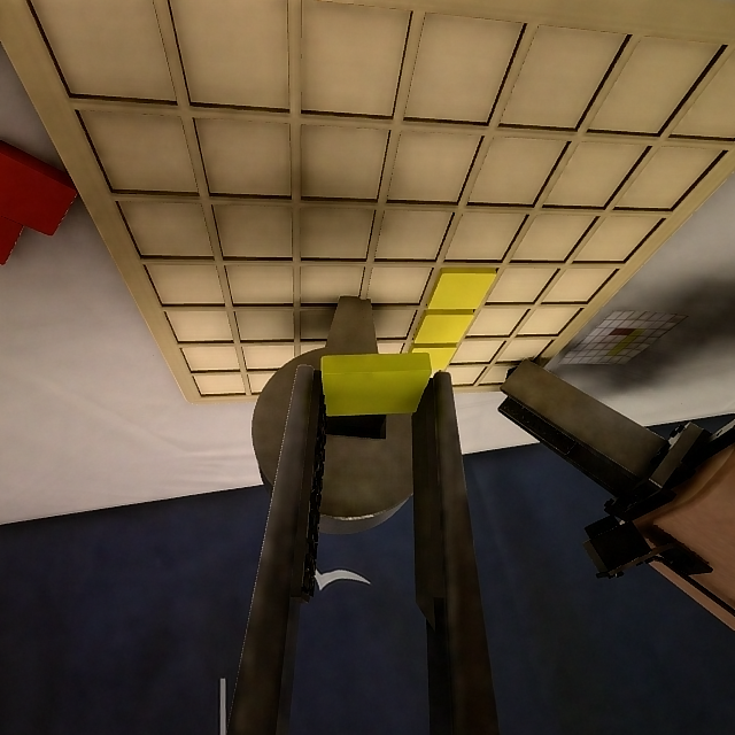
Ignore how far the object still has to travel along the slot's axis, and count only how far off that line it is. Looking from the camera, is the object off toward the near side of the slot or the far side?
Near side
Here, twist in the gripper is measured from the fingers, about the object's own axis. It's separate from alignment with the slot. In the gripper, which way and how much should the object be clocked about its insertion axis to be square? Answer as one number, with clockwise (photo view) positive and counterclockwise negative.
6°
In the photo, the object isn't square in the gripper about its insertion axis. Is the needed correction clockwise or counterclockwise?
Clockwise
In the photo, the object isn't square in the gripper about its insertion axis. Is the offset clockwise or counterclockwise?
Counterclockwise
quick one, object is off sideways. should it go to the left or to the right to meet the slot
to the left
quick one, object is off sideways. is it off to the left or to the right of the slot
to the right
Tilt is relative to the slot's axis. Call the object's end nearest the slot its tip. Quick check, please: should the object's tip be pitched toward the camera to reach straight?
Yes
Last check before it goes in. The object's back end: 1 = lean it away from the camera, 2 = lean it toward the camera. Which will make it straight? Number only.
1
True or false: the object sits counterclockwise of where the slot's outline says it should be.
True.
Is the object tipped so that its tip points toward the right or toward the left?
Its tip points toward the right.
